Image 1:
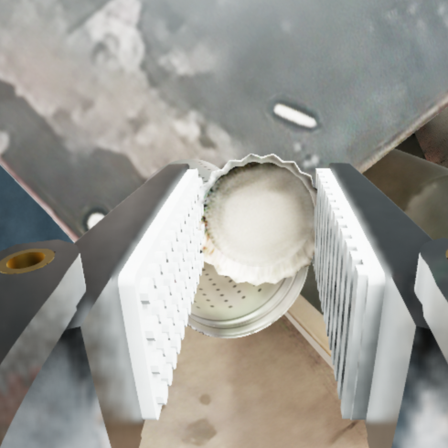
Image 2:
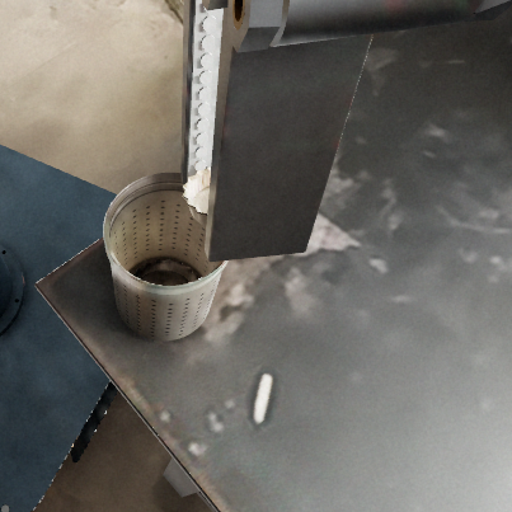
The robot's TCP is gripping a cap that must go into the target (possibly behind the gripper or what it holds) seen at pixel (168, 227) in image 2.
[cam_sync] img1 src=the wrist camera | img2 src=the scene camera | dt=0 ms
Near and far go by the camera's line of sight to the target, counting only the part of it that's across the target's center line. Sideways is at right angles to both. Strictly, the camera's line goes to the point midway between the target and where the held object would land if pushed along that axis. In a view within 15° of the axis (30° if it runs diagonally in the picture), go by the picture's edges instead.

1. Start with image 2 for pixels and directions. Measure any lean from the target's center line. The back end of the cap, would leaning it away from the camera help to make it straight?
No
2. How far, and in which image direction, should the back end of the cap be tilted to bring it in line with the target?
7° to the right
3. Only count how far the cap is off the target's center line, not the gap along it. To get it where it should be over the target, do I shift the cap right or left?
left
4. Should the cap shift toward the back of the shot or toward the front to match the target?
Toward the front
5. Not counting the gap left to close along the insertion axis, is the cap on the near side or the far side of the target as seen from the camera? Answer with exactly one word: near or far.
far
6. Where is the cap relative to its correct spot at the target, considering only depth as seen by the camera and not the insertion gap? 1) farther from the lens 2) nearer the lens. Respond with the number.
1
